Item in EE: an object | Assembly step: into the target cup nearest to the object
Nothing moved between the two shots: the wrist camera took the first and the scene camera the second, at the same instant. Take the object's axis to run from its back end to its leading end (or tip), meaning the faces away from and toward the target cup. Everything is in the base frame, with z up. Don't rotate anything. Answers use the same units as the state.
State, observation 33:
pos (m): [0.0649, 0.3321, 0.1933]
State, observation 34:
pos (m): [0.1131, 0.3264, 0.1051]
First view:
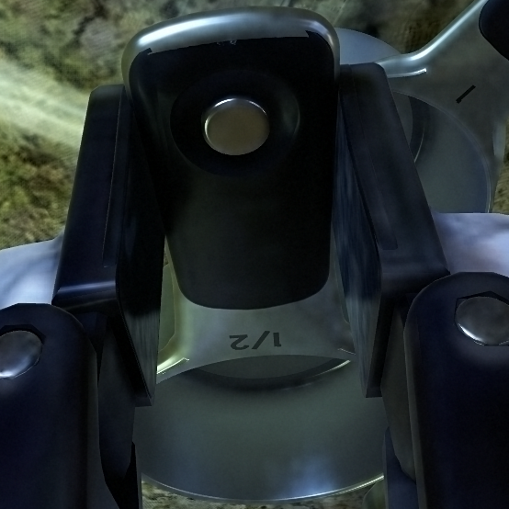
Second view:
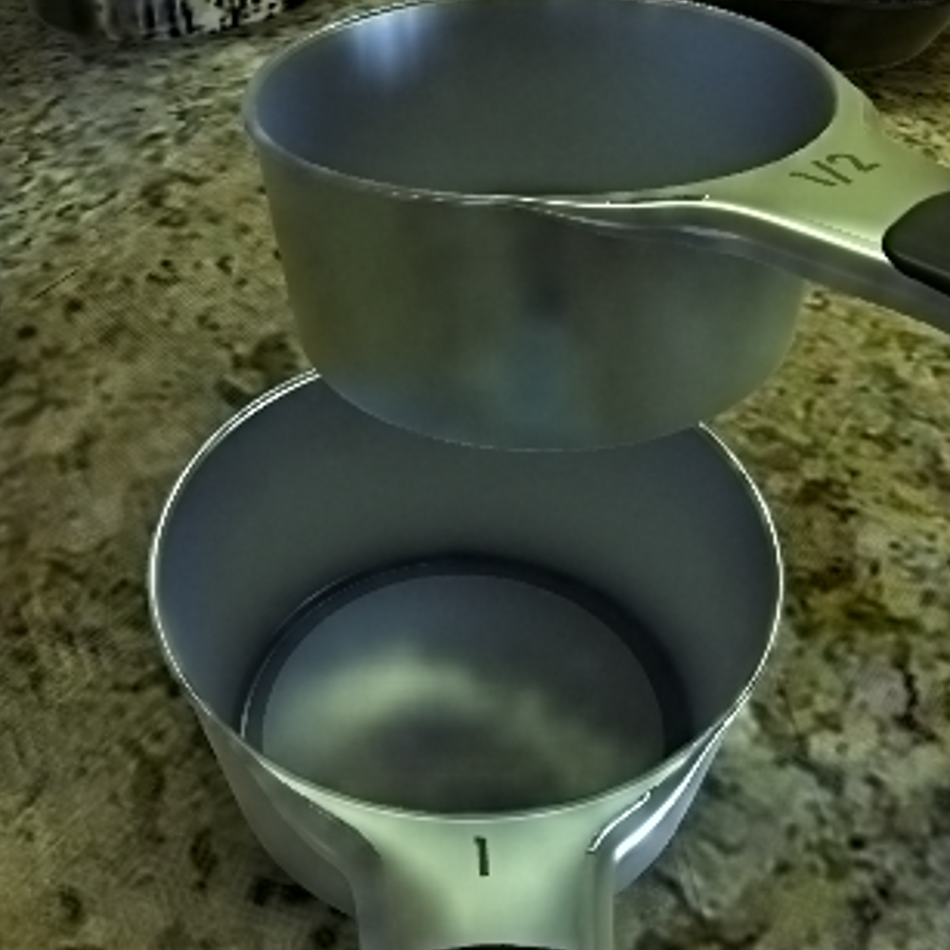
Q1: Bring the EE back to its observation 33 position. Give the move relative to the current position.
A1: [-0.0482, 0.0057, 0.0882]
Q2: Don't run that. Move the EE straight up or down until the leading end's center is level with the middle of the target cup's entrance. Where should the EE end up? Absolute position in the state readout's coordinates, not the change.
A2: [0.1131, 0.3264, 0.0822]
